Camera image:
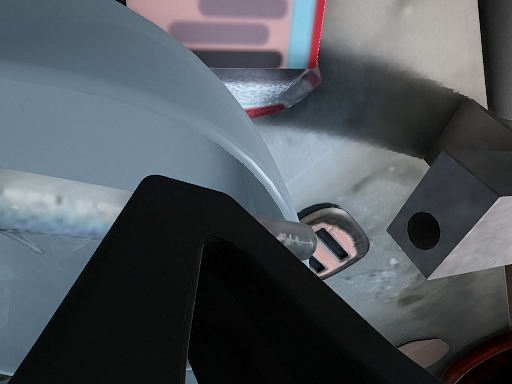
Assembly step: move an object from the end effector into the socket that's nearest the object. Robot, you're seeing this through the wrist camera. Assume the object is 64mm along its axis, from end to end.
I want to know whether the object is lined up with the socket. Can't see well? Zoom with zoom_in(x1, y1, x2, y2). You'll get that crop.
zoom_in(210, 84, 510, 384)
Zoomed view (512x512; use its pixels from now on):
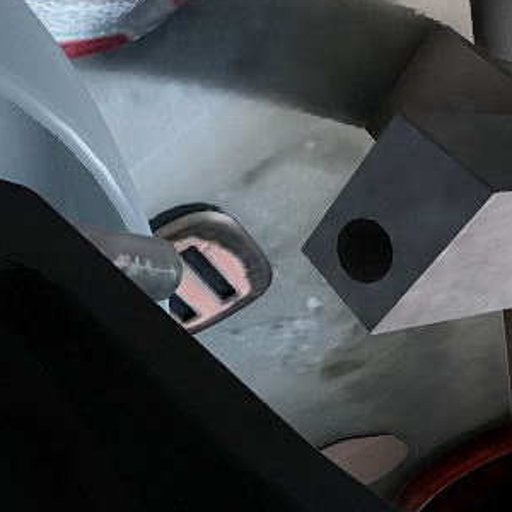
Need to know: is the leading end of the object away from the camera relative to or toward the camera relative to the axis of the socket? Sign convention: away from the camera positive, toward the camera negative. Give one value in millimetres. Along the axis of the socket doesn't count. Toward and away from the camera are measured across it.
0
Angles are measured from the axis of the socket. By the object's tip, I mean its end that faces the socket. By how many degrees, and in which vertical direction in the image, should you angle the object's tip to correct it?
10° up
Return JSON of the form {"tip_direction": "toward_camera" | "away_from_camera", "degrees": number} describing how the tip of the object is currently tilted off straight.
{"tip_direction": "away_from_camera", "degrees": 11}
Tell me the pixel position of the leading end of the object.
(166, 271)
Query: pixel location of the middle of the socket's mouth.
(363, 250)
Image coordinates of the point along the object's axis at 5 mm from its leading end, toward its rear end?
(135, 266)
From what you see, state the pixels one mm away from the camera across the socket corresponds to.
5.9
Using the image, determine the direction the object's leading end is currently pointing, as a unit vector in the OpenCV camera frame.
[0.78, 0.18, 0.59]
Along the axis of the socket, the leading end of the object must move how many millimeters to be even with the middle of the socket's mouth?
34 mm
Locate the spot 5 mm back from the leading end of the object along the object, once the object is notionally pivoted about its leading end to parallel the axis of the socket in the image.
(130, 274)
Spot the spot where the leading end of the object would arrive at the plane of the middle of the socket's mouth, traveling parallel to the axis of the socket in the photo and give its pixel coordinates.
(363, 250)
